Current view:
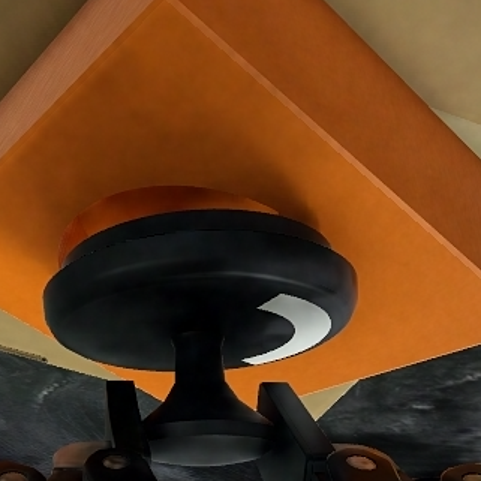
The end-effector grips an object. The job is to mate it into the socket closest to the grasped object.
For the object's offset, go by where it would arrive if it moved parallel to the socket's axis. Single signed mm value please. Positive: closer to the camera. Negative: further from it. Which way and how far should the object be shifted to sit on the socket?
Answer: -18
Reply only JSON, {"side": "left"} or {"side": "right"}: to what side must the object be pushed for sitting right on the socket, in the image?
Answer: {"side": "left"}
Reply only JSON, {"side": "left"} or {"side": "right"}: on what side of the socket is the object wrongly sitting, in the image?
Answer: {"side": "right"}
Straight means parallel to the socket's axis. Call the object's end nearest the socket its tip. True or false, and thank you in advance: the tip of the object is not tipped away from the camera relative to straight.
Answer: True
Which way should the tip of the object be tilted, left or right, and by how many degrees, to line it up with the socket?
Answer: Right, 12 degrees
